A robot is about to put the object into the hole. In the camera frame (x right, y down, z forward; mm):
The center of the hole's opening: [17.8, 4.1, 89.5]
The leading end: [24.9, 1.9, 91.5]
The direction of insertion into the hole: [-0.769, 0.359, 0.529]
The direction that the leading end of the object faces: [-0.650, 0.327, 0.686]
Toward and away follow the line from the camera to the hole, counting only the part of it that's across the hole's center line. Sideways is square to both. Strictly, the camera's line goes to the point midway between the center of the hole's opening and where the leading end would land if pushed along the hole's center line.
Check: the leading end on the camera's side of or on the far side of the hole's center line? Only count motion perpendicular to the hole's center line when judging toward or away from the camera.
far side
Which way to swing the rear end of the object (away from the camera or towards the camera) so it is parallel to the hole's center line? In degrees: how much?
11.5° away
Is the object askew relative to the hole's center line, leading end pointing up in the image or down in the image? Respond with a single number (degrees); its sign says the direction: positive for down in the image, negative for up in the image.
-0.3
